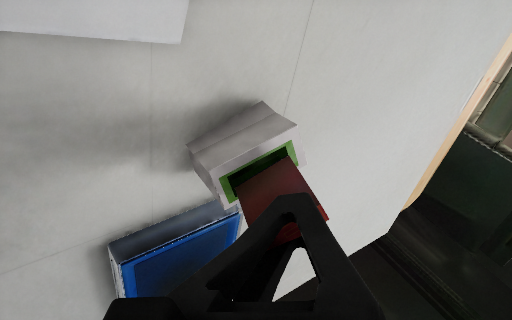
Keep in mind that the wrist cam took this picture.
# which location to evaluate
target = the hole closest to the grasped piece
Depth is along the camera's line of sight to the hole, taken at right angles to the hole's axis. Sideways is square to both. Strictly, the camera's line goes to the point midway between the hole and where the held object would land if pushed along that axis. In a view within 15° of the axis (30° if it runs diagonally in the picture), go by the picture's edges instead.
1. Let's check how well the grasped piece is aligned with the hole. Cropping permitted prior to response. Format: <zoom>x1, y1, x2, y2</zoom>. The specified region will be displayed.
<zoom>200, 110, 350, 260</zoom>
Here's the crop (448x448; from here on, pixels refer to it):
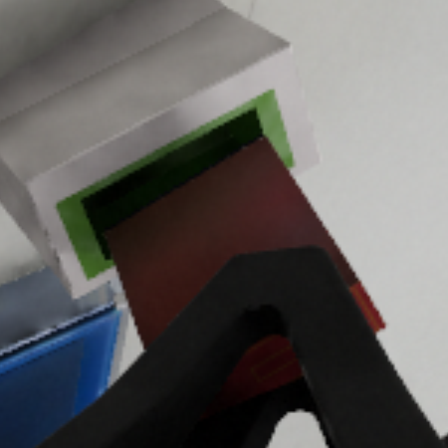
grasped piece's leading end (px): (195, 200)
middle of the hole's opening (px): (180, 183)
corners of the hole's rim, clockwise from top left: (80, 200), (255, 106), (274, 168), (105, 262)
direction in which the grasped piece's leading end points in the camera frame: [-0.24, -0.49, 0.84]
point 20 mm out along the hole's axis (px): (235, 232)
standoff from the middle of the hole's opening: 7.4 mm
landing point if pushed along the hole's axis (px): (177, 183)
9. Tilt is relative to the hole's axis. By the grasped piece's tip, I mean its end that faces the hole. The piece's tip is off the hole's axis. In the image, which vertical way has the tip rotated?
Up
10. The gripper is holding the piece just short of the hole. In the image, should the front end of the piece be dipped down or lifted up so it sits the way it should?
down
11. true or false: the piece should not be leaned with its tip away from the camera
true
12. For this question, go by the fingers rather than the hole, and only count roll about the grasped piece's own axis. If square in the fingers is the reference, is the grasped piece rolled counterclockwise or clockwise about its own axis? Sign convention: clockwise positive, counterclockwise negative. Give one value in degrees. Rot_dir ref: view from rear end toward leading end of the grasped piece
-11
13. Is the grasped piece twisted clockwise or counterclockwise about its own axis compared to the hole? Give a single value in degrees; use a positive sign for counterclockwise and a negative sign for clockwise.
12
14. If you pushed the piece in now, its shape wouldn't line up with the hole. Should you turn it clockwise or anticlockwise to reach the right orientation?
Turn it clockwise.
